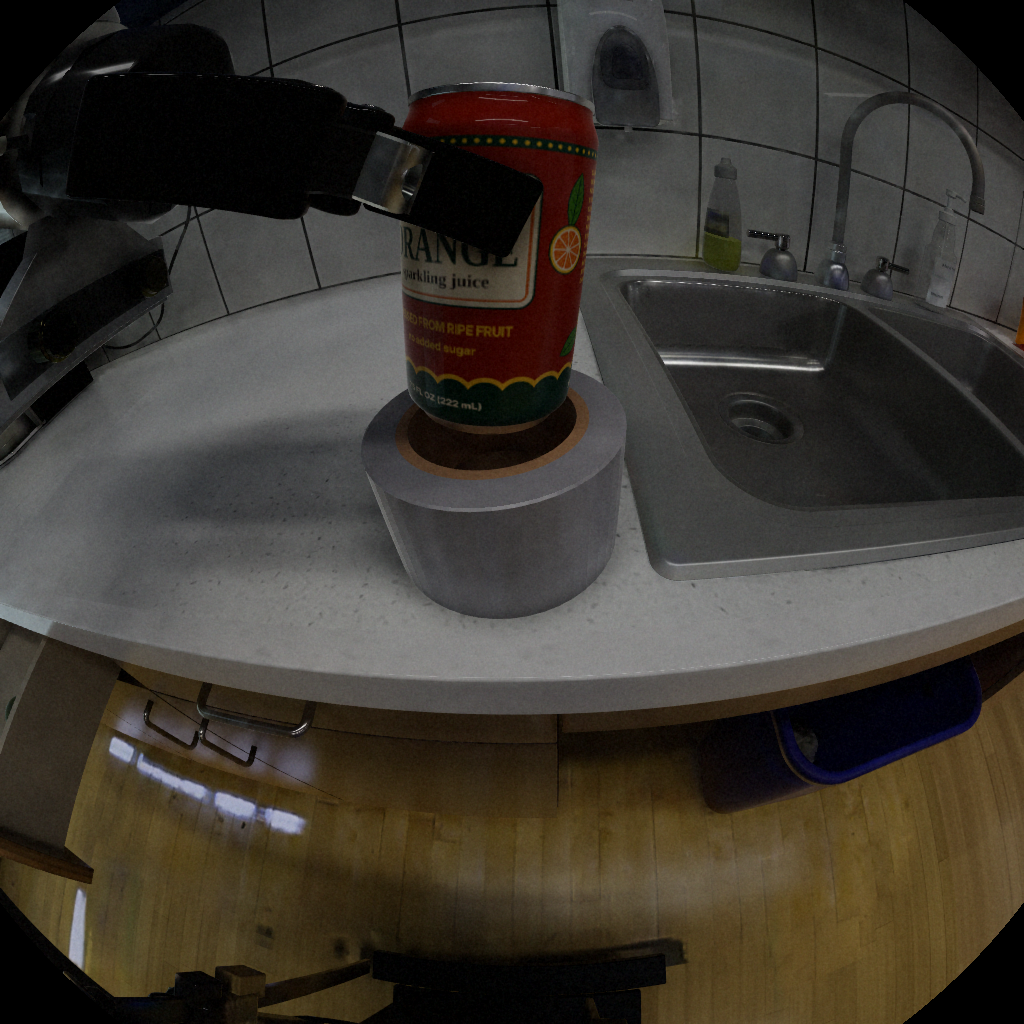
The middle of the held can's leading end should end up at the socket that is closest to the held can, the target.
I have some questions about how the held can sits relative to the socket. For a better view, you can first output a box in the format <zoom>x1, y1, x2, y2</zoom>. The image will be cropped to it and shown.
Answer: <zoom>200, 10, 770, 580</zoom>
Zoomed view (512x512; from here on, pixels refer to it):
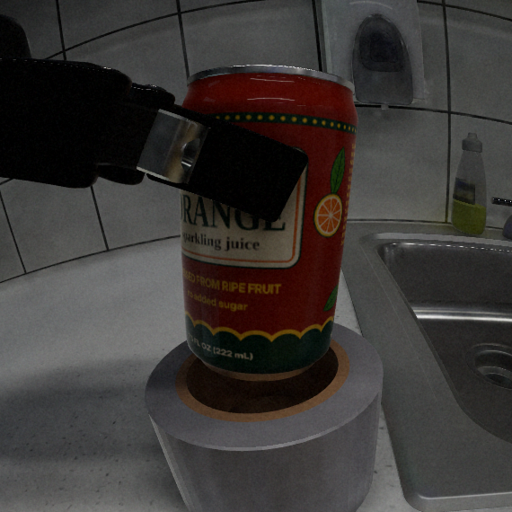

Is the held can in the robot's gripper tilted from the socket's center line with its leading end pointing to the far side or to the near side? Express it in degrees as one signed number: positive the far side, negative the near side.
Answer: -1

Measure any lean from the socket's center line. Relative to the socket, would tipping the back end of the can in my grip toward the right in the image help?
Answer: No

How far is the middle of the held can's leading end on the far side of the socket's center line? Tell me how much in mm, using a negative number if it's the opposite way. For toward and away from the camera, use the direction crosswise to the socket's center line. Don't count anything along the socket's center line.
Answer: 3

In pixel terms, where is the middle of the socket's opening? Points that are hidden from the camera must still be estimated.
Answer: (261, 365)

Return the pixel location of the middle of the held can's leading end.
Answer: (258, 350)

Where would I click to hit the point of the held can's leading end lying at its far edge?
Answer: (254, 326)

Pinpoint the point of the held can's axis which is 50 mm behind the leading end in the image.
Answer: (262, 230)

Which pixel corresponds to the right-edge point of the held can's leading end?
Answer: (317, 350)

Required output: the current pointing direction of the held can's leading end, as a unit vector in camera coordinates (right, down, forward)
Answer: [-0.05, 0.74, 0.68]

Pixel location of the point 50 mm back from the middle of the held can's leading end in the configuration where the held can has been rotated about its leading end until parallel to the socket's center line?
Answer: (241, 231)

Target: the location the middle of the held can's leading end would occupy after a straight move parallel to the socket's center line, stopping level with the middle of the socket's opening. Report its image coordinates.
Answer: (259, 361)
